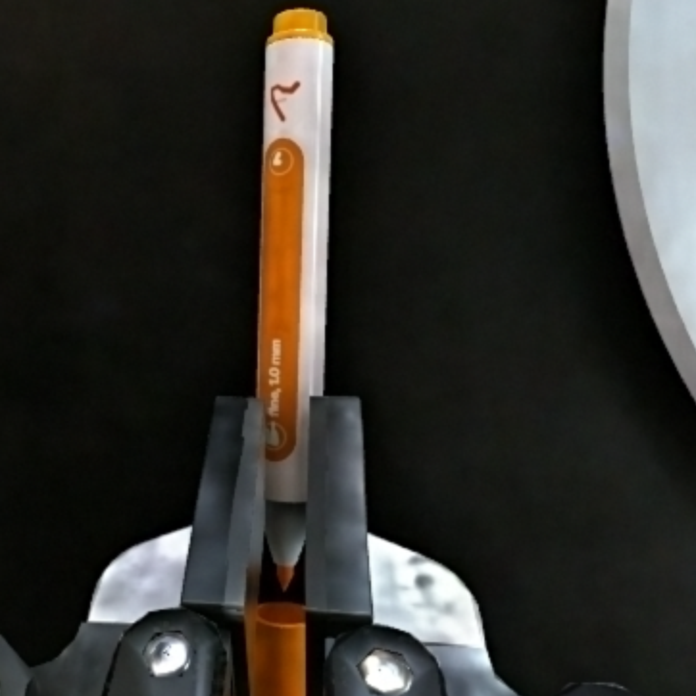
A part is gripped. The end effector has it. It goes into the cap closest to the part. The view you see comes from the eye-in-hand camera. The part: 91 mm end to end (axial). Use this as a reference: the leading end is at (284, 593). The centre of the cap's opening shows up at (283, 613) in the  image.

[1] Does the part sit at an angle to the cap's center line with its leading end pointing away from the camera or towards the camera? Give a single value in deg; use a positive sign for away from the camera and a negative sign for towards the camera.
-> 1
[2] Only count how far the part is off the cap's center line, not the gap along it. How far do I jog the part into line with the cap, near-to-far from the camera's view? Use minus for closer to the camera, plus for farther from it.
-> -2.3 mm
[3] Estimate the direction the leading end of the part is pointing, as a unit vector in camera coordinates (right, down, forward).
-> [-0.02, 1.00, 0.04]
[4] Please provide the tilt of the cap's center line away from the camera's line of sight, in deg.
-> 68°
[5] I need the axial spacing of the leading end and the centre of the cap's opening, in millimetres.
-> 2.4 mm
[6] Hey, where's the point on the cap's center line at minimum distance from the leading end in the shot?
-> (283, 598)
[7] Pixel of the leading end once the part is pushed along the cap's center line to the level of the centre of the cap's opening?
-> (283, 608)
